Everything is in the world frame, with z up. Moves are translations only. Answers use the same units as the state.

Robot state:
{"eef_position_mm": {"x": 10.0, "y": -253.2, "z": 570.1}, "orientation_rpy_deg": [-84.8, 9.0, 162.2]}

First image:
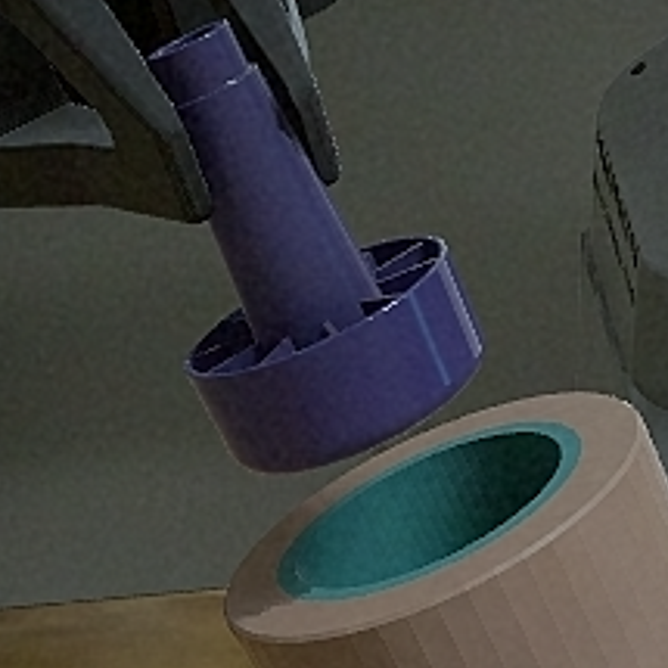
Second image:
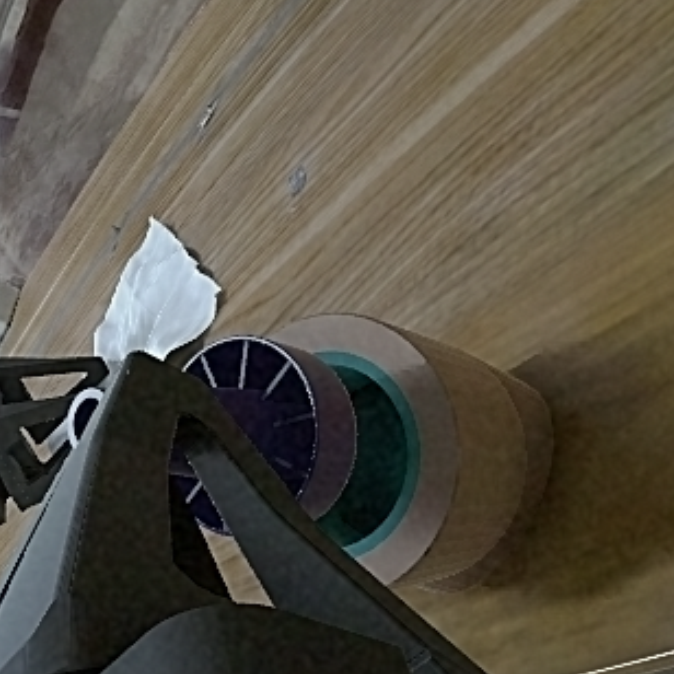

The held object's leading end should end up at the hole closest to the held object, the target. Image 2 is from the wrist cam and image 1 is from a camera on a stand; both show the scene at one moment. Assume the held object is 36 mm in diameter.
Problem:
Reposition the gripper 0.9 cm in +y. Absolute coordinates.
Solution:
{"x": 10.0, "y": -244.2, "z": 570.1}
